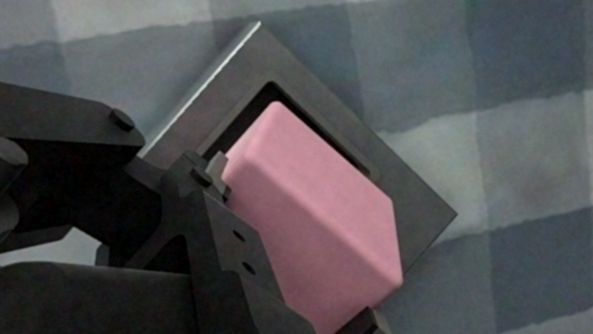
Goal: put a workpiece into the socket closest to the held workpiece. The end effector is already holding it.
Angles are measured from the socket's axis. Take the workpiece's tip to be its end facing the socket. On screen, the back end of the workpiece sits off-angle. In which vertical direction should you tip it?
Up
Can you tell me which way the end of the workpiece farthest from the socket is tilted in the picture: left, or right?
Left
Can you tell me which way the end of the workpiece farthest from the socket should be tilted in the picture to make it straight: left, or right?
Right
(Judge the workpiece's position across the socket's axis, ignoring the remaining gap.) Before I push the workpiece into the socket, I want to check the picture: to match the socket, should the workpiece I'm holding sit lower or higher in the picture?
higher
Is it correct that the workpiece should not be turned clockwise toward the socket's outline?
No
